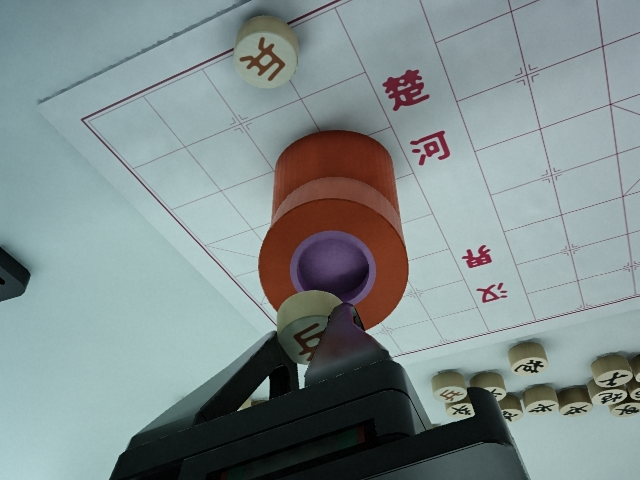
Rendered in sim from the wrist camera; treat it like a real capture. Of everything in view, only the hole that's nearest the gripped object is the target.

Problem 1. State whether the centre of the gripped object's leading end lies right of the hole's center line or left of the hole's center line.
Left
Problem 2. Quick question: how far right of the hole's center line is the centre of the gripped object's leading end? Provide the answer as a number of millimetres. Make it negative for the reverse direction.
-5.4
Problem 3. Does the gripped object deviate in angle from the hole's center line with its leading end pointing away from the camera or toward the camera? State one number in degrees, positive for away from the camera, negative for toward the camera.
-16
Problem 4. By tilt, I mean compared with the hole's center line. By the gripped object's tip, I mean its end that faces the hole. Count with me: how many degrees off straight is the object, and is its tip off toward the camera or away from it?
16 degrees, toward the camera.
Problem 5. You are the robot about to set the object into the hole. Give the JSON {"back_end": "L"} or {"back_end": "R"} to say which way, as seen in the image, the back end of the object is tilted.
{"back_end": "R"}
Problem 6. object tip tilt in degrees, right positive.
-11
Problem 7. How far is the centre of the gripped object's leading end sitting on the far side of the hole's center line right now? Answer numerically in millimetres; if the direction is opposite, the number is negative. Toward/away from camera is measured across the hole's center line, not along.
8.6
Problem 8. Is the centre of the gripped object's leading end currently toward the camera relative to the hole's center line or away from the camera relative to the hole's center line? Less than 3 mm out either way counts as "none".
Away
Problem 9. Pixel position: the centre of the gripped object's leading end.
(311, 315)
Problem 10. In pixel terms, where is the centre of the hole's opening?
(332, 271)
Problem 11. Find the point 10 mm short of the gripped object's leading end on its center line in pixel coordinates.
(313, 336)
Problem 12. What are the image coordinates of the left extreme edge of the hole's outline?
(296, 266)
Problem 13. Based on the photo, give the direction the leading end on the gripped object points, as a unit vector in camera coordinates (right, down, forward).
[-0.09, -0.61, 0.79]
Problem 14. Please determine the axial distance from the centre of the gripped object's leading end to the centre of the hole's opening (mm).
21.0 mm
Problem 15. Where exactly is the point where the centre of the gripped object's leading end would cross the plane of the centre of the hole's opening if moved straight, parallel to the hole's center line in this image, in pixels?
(315, 289)
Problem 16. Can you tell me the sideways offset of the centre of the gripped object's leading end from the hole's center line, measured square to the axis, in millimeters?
10.1 mm
